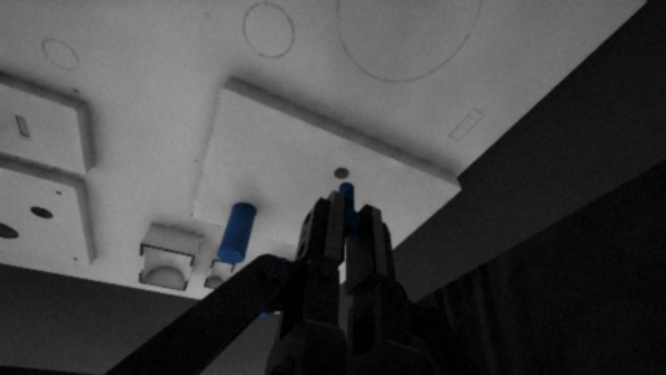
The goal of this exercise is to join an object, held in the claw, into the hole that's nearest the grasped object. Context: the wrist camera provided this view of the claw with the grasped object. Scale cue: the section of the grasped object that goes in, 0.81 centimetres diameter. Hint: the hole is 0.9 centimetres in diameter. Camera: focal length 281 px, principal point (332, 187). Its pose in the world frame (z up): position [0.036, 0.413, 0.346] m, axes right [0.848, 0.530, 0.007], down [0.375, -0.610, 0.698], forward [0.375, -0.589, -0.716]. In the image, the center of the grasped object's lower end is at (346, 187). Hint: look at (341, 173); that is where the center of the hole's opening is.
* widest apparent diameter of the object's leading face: 15 px
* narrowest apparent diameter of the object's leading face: 11 px
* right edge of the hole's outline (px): (349, 173)
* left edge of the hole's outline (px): (334, 173)
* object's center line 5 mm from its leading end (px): (346, 193)
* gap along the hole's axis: 18.1 mm
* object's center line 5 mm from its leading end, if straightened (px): (347, 193)
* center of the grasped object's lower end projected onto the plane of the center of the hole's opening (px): (345, 165)

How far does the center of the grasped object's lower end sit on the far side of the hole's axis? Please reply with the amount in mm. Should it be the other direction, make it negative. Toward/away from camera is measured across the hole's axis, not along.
-6.2

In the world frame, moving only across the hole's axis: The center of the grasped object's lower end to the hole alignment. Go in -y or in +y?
-y

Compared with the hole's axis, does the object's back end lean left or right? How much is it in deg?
Hard to tell from this view: somewhere between 17 deg left and 14 deg right. A closer look or another angle would help.

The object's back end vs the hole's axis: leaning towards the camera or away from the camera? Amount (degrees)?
Unclear from this view: probably between 29 deg towards and 6 deg away. I'd look again from closer, or from another side.

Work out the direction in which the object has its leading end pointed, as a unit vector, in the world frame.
[0.04, 0.03, -1.00]

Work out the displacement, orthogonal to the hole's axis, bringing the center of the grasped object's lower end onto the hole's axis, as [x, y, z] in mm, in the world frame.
[1.7, -6.4, 0.0]

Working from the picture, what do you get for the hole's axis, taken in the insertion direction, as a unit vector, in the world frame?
[0.00, 0.00, -1.00]
